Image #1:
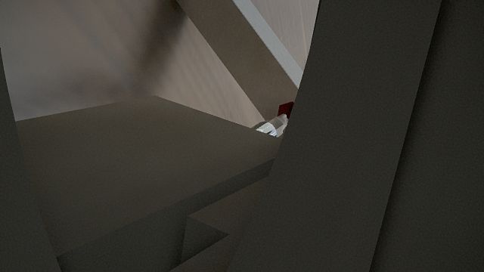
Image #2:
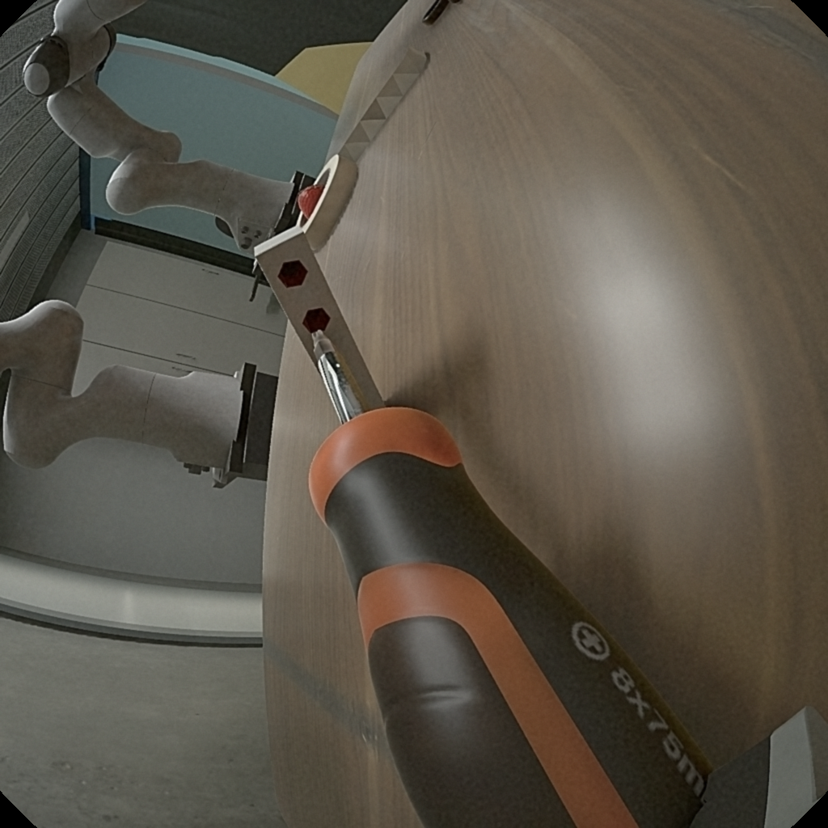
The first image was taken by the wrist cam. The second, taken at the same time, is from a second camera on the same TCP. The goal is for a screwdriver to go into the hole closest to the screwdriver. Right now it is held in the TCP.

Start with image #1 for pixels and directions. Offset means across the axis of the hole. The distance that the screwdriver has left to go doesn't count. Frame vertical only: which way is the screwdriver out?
Toward the top
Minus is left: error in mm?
1 mm
